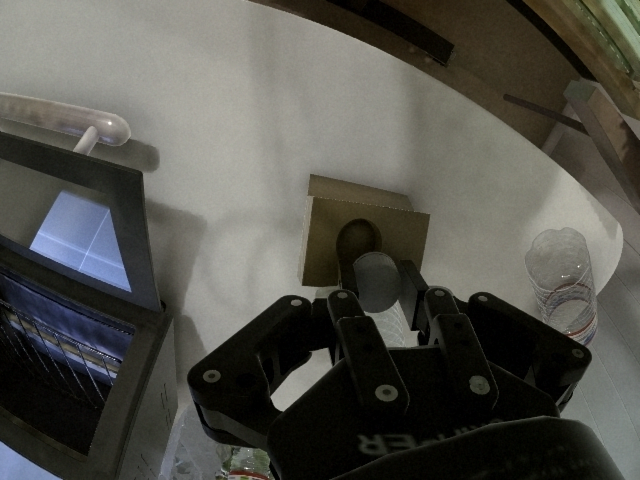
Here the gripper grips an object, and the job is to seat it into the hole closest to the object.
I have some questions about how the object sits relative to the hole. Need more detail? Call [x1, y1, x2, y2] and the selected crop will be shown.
[290, 170, 460, 340]
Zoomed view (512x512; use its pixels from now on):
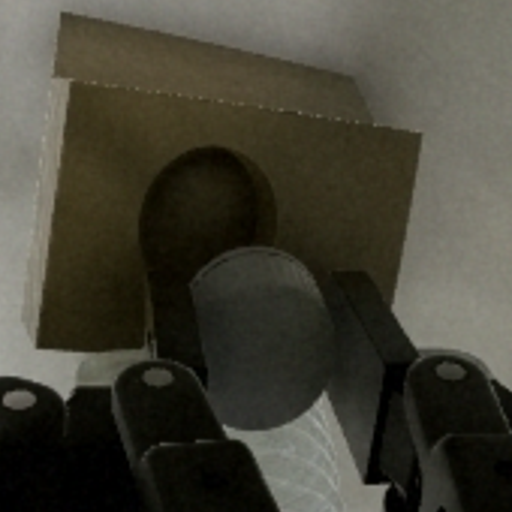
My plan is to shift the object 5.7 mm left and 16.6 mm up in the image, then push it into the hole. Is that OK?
No. Tilt the object's tail end 12.7° right and 9.0° up in the image, pivoting on its leading end. Then make that move, and guide it straight in.
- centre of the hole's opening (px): [209, 225]
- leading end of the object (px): [250, 319]
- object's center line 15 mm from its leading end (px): [261, 356]
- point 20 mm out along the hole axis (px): [247, 246]
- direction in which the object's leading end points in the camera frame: [0.02, -0.32, 0.95]
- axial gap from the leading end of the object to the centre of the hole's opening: 8.6 mm
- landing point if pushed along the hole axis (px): [234, 307]
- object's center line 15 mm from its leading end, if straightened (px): [281, 343]
